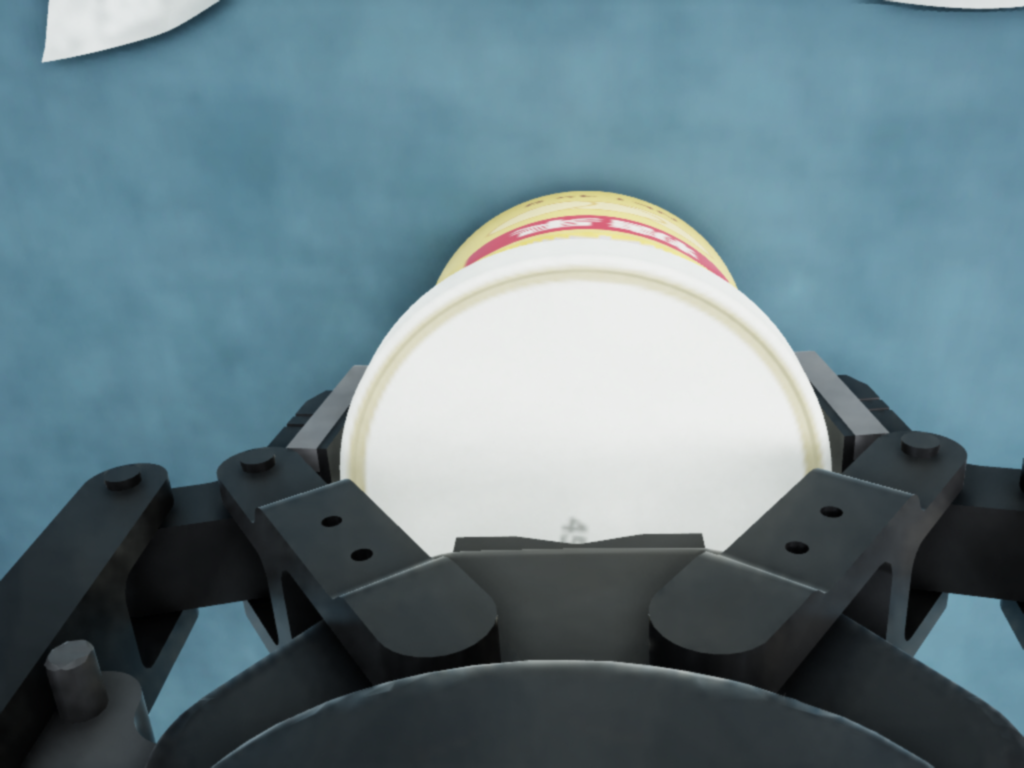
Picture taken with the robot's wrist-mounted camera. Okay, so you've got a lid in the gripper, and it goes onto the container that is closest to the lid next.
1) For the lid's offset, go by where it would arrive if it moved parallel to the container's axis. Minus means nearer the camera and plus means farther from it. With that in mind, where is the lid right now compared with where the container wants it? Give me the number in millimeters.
-3 mm
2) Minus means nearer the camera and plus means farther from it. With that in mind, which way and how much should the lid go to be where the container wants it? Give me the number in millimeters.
+3 mm
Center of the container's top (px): (584, 425)
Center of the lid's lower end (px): (581, 464)
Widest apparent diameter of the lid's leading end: 467 px
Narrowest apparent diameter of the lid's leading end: 411 px
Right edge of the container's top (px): (785, 424)
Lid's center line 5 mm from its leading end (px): (581, 480)
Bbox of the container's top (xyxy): [393, 235, 785, 585]
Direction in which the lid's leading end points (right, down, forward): [0.07, -0.40, 0.91]
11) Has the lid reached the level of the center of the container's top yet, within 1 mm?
No
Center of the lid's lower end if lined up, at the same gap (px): (584, 482)
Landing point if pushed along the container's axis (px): (581, 409)
